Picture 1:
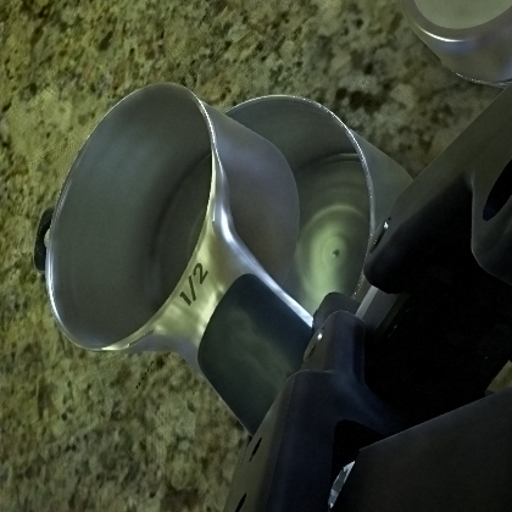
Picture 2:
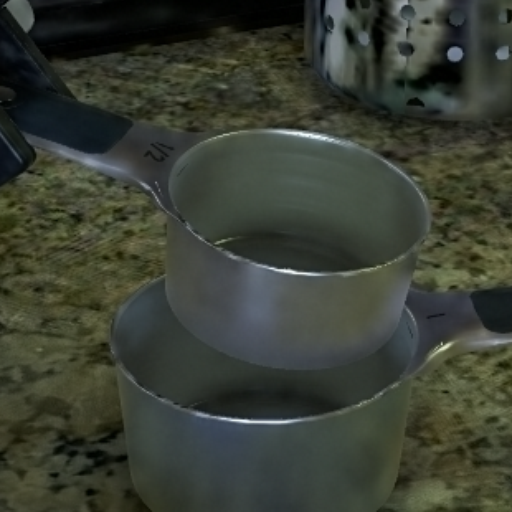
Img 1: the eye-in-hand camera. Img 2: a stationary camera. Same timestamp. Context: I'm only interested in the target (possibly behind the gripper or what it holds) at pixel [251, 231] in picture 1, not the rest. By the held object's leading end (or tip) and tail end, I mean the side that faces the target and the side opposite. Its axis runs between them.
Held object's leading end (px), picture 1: (221, 240)
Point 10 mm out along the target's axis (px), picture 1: (228, 225)
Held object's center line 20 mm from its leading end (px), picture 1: (166, 224)
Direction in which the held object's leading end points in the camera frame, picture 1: [0.64, 0.30, 0.70]
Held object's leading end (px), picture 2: (282, 301)
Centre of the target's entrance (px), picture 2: (266, 331)
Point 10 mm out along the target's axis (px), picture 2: (266, 301)
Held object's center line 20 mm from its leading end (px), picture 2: (292, 242)
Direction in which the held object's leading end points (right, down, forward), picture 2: [-0.15, 0.86, 0.49]
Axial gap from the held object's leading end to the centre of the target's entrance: 7.0 mm
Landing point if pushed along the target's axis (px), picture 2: (282, 323)
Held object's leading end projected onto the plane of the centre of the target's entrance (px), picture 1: (236, 244)
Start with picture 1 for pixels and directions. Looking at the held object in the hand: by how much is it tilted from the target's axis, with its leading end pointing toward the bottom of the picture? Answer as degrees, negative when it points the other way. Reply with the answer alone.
3
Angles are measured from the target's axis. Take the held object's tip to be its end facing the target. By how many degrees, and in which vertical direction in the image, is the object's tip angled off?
3° down
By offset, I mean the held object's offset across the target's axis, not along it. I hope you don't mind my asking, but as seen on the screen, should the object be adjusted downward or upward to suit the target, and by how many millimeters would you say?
Upward, 4.9 mm
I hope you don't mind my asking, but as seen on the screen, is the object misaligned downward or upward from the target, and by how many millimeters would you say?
Downward, 4.9 mm
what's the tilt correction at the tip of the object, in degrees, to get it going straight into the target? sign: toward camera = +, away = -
-7°
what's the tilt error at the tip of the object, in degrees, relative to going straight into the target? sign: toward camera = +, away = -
+7°
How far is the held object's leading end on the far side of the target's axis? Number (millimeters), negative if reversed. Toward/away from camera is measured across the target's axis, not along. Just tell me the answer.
4.3
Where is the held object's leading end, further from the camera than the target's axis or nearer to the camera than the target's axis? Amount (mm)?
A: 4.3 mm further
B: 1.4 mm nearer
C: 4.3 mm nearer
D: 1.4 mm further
A
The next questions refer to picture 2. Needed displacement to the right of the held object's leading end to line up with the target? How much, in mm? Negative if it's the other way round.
-4.4
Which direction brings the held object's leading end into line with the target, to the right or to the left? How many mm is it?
Left, 4.4 mm
